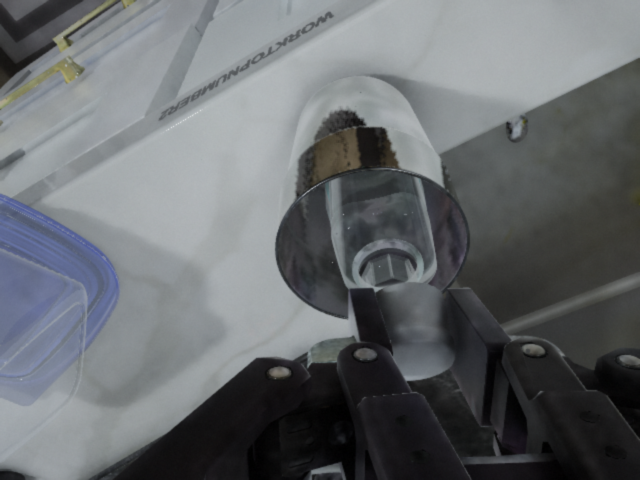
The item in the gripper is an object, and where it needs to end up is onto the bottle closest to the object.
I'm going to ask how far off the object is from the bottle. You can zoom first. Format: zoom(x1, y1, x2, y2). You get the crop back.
zoom(280, 170, 510, 400)
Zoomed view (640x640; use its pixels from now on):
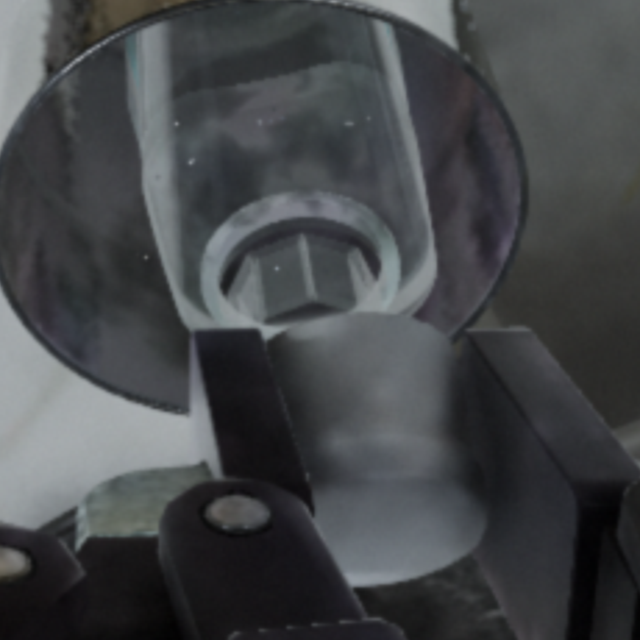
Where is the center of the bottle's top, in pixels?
(312, 351)
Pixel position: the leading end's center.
(346, 373)
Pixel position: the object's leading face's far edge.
(355, 428)
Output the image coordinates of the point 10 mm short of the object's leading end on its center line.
(360, 457)
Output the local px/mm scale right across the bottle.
8.7
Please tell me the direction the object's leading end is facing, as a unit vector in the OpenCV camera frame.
[-0.05, -0.78, 0.63]
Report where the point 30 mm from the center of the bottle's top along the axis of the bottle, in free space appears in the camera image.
(345, 553)
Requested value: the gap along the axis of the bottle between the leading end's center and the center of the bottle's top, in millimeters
15 mm
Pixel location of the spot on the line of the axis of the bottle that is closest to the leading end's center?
(327, 444)
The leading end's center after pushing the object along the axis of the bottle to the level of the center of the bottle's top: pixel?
(329, 281)
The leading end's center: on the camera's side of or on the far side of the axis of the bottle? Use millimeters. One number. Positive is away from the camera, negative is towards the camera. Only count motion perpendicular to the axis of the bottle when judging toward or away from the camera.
-10
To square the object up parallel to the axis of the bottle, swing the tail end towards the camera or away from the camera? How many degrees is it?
Towards, 14°
